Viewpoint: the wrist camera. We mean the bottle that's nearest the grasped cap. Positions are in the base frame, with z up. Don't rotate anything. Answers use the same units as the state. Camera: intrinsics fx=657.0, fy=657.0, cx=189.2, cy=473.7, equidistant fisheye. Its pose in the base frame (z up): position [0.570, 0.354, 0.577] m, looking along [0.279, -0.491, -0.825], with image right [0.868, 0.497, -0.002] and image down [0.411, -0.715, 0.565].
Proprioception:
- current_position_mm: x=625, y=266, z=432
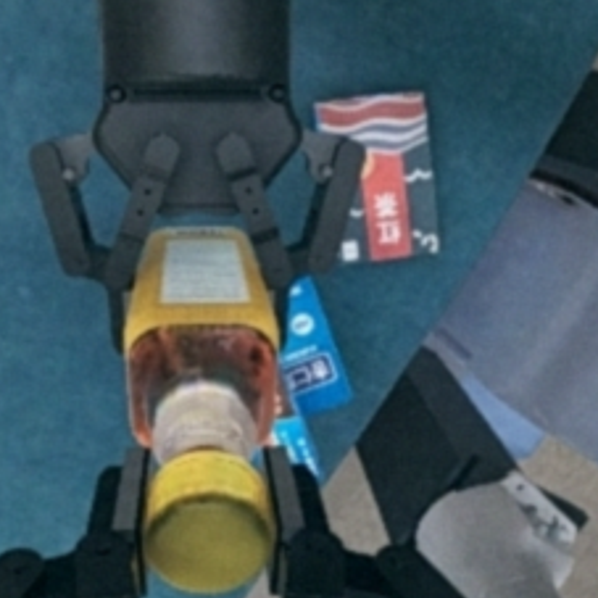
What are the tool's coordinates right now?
x=625, y=266, z=432
